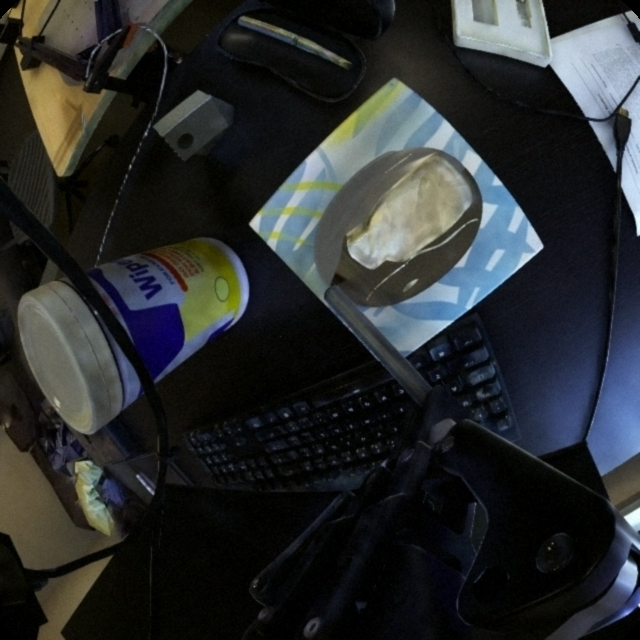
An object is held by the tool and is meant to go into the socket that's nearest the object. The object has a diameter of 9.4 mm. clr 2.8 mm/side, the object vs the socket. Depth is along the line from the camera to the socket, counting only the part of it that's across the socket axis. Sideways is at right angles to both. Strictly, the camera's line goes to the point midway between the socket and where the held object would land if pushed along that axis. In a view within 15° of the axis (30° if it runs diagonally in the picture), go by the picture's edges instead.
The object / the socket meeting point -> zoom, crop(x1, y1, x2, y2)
crop(110, 30, 440, 360)
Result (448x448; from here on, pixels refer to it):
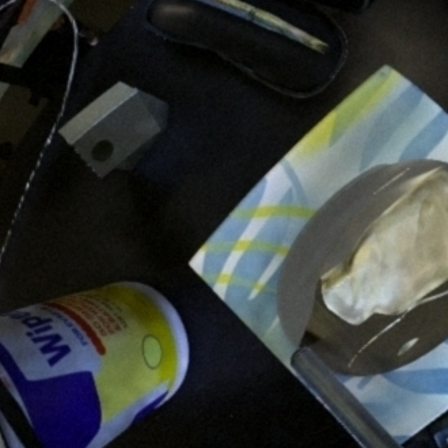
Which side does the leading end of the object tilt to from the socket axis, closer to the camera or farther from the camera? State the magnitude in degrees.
2° farther
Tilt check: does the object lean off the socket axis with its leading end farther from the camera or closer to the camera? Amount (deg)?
2° farther
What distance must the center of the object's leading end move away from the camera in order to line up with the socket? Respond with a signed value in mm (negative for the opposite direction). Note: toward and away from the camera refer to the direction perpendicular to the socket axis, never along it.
3.3
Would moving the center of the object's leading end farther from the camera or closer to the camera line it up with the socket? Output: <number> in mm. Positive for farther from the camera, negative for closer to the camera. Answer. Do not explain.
3.3
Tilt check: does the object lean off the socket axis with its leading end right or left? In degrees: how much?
0°
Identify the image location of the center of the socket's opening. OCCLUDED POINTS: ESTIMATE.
(102, 151)
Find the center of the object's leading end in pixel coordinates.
(296, 353)
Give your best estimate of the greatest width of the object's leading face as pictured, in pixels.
23
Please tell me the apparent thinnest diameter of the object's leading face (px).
9
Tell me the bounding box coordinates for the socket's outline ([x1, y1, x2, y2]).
[91, 140, 113, 161]
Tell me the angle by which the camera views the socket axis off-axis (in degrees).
31
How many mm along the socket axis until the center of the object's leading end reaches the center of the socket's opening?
185.5 mm
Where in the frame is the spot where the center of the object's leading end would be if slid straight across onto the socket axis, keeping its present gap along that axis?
(303, 350)
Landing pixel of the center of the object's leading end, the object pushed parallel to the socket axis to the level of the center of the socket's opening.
(96, 150)
